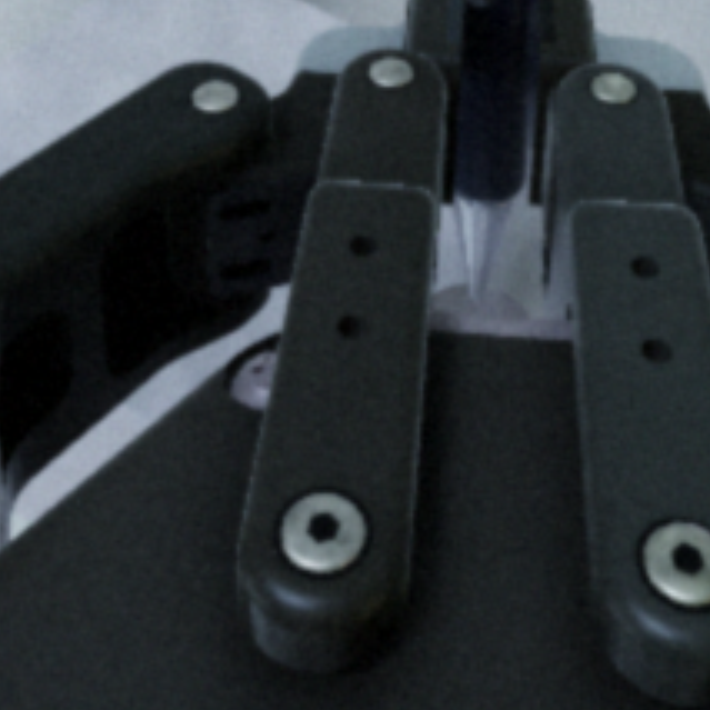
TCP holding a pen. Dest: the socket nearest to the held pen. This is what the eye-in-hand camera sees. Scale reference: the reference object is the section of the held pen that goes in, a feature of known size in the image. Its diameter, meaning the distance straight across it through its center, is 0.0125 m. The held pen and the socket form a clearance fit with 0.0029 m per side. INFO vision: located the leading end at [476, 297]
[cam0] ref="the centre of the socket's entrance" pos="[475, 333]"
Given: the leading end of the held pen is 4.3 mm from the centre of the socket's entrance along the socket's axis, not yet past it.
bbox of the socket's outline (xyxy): [414, 283, 536, 388]

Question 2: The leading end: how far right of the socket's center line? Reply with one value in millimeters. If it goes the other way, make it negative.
-0.6
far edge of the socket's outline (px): [482, 283]
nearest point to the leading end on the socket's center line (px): [478, 313]
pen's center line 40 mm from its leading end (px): [491, 54]

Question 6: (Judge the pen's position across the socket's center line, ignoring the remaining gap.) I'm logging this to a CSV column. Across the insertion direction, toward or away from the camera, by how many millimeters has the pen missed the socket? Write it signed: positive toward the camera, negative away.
-2.8

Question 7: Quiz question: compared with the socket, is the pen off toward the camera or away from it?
Away from it
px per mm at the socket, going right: 6.8

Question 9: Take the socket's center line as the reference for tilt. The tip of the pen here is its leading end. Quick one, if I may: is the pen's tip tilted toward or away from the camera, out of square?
Toward

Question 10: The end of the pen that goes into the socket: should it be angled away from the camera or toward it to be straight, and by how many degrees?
Away from the camera, 12.4°

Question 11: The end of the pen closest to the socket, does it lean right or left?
It leans right.

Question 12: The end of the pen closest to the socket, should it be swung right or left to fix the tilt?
It should be swung left.
